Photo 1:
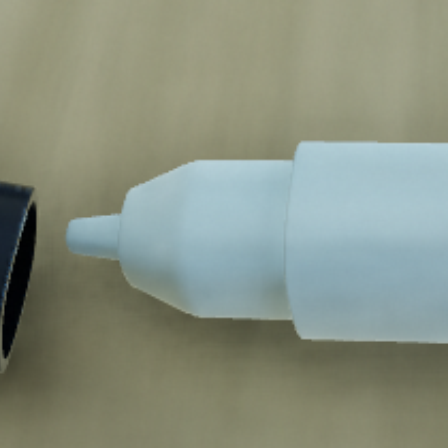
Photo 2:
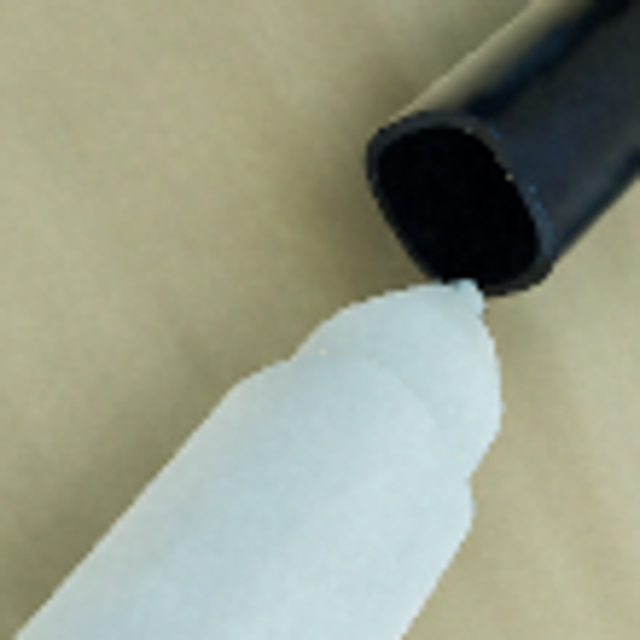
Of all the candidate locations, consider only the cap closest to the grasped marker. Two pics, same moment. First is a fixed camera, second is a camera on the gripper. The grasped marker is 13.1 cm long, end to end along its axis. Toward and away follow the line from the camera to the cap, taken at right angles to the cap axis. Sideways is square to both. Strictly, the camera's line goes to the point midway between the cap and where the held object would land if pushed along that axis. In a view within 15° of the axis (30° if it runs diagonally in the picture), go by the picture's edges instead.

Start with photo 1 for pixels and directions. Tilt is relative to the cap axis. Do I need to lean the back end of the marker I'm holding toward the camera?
No.

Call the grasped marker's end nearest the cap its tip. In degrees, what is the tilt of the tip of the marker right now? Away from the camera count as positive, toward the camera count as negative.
+13.1°

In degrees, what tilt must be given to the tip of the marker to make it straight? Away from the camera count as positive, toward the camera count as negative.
-13.1°

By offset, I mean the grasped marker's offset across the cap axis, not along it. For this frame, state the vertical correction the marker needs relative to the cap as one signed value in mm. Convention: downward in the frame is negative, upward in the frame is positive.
-5.4 mm

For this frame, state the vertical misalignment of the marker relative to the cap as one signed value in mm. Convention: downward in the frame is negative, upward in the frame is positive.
+5.4 mm

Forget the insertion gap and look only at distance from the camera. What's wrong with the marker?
Too far from the camera.

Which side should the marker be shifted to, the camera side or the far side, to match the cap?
The camera side, 3.1 mm.

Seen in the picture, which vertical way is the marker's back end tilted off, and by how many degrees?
Up, 8.8°

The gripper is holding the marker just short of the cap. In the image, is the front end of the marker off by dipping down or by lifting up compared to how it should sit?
down
